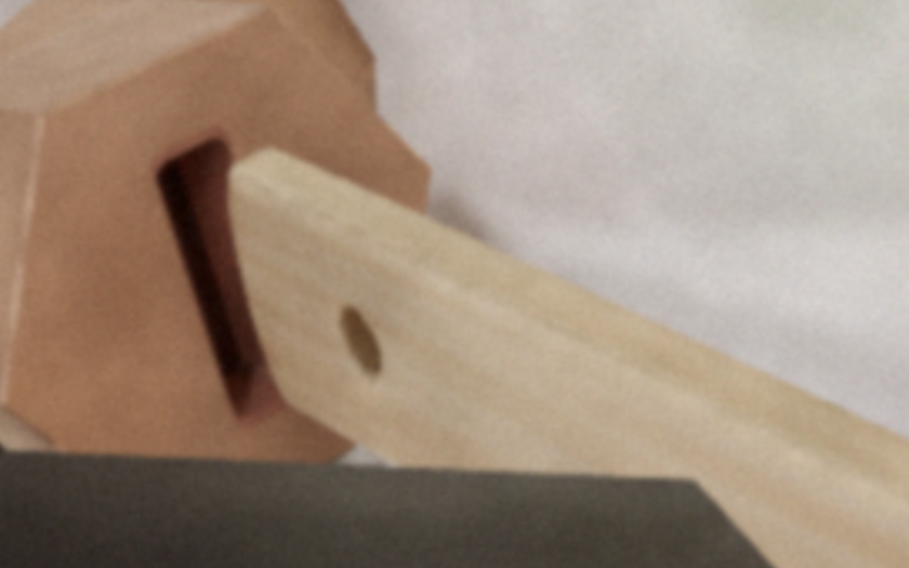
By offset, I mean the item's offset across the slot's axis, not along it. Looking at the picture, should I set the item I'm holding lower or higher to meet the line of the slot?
lower

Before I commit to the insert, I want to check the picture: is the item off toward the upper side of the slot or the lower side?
It's off toward the upper side in the picture.

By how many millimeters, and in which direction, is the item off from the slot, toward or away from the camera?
6.4 mm toward the camera

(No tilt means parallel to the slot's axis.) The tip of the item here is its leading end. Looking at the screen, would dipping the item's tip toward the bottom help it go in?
Yes

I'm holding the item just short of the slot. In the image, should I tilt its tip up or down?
Down

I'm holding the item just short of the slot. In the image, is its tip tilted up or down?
Up
